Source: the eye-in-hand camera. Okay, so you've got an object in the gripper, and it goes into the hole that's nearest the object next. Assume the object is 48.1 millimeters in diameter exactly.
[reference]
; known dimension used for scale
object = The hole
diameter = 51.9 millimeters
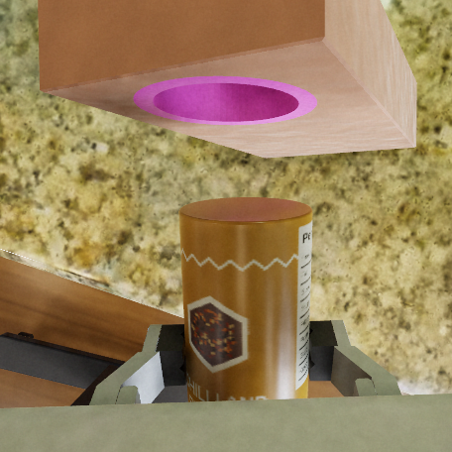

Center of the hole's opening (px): (226, 105)
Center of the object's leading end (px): (246, 207)
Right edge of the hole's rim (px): (298, 106)
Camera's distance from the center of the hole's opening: 16.8 cm
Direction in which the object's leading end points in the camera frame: [0.00, -0.97, -0.25]
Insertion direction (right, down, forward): [0.00, -1.00, -0.03]
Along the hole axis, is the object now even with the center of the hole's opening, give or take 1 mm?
No
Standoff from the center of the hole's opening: 3.7 cm
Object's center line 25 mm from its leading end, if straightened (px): (246, 276)
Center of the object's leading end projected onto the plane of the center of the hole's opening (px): (245, 105)
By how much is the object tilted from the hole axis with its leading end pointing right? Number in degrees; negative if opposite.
-1
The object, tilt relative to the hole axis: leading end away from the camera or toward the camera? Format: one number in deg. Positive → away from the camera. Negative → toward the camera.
-13
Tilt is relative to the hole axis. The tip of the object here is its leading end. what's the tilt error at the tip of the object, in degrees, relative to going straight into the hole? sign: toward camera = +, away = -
+13°
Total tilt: 13 degrees
